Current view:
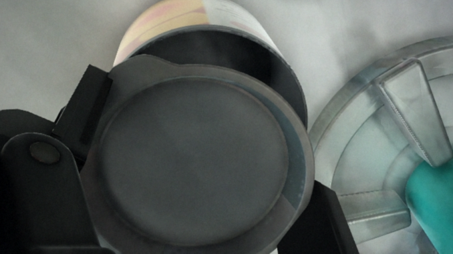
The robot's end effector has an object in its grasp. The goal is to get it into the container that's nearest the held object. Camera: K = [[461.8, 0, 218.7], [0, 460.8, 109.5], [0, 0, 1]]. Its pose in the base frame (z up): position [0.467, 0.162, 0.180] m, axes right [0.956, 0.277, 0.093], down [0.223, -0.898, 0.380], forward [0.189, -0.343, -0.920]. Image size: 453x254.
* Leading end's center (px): (193, 166)
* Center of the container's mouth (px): (205, 130)
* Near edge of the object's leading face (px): (181, 72)
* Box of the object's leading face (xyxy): [92, 71, 291, 247]
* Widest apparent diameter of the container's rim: 202 px
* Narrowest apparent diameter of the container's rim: 182 px
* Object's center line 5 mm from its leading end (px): (194, 175)
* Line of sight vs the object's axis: 29°
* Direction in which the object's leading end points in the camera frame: [-0.08, -0.38, 0.92]
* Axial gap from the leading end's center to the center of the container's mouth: 8 mm
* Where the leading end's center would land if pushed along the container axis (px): (192, 153)
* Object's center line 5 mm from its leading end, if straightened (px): (194, 175)
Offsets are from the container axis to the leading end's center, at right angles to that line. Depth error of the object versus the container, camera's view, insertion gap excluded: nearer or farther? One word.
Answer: farther
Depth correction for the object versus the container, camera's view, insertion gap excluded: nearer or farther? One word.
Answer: nearer
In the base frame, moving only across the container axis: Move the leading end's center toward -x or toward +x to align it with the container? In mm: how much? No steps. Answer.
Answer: +x, 2 mm
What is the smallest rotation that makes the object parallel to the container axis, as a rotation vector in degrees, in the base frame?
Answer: [0, 1, 0]
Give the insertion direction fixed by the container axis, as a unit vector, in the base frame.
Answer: [0.00, 0.00, -1.00]
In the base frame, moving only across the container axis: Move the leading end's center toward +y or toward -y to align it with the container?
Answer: +y
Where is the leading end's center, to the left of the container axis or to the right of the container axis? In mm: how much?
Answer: Left, 5 mm
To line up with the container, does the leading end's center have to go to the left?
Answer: No
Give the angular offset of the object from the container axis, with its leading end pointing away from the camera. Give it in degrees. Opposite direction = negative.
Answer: 0
